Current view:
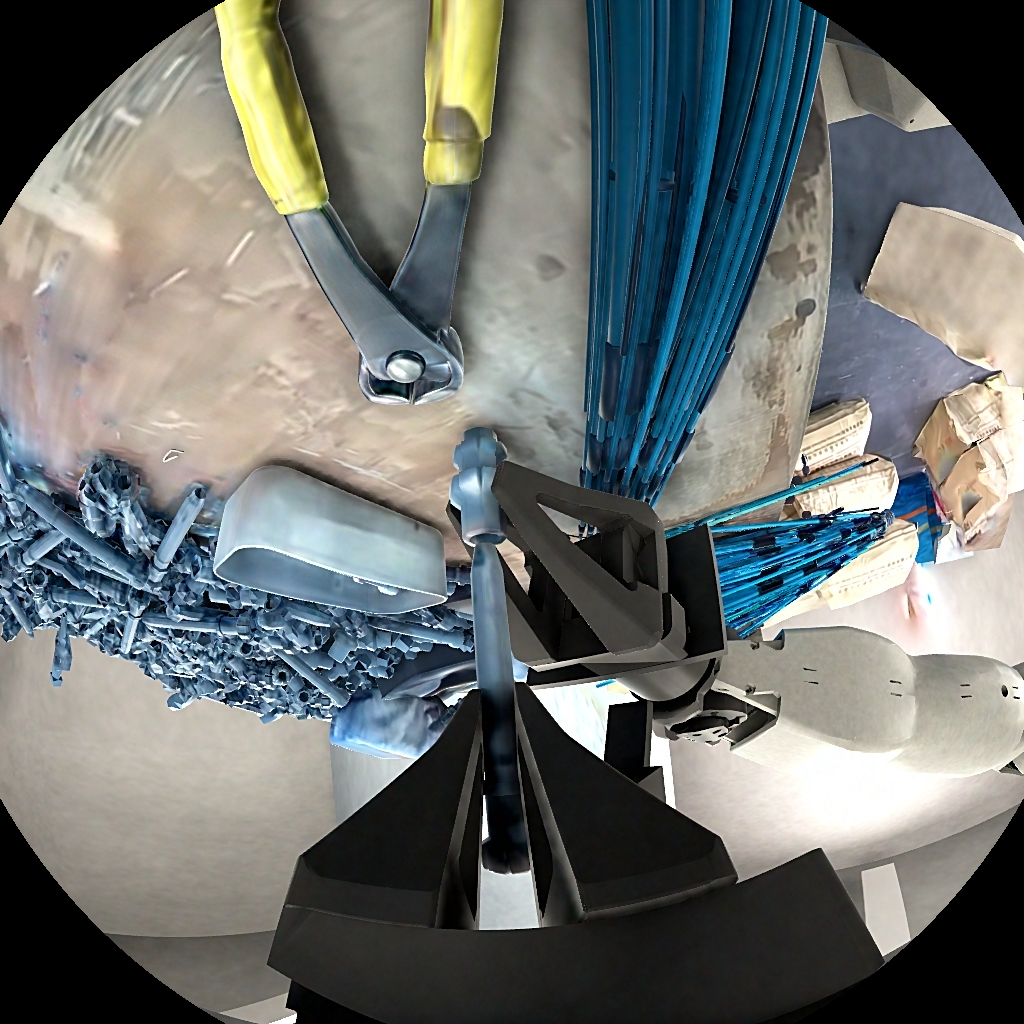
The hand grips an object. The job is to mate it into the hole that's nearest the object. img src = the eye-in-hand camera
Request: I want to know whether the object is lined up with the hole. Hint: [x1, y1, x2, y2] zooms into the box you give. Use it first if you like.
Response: [370, 490, 550, 670]
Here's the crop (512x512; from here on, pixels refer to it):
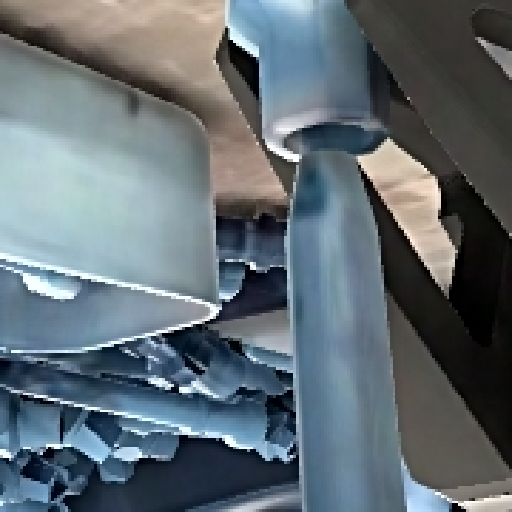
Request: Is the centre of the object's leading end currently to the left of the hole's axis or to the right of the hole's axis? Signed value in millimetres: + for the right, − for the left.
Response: -0.4
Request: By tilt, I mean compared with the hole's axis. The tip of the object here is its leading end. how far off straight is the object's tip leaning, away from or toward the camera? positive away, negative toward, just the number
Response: +4°
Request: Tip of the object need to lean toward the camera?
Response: Yes
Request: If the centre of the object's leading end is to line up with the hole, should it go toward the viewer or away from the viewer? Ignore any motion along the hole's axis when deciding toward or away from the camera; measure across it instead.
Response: Away
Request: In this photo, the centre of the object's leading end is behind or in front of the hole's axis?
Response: In front
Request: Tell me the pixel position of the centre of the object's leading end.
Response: [326, 162]
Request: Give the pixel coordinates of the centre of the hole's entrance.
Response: [327, 140]
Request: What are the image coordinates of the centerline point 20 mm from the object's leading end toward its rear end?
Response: [339, 329]
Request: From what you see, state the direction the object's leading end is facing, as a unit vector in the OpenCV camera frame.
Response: [-0.10, -0.86, 0.50]
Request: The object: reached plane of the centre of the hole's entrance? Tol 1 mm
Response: No
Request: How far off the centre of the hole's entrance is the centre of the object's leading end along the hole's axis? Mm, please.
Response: 3.5 mm
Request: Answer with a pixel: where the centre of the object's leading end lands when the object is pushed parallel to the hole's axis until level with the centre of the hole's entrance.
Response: [324, 133]
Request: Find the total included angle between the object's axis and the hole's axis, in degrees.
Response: 4
